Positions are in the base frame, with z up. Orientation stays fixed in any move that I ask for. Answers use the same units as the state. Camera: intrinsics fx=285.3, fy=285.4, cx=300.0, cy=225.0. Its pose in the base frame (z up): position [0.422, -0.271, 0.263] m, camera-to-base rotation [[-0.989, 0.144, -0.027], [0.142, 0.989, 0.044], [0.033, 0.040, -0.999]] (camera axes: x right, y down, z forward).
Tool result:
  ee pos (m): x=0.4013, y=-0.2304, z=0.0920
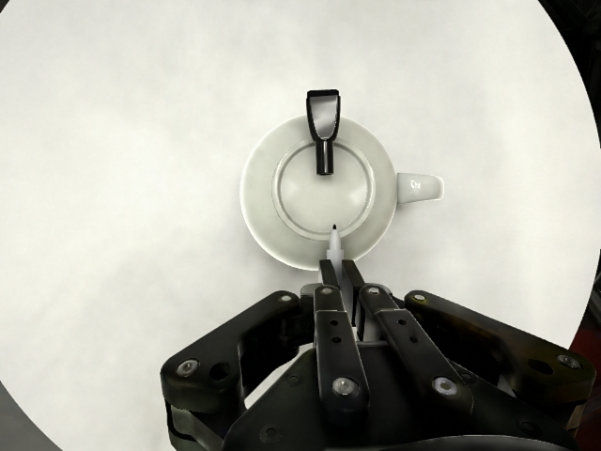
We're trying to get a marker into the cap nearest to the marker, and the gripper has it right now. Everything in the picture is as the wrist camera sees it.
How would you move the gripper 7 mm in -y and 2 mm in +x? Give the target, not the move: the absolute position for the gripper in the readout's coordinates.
x=0.4033, y=-0.2374, z=0.0920
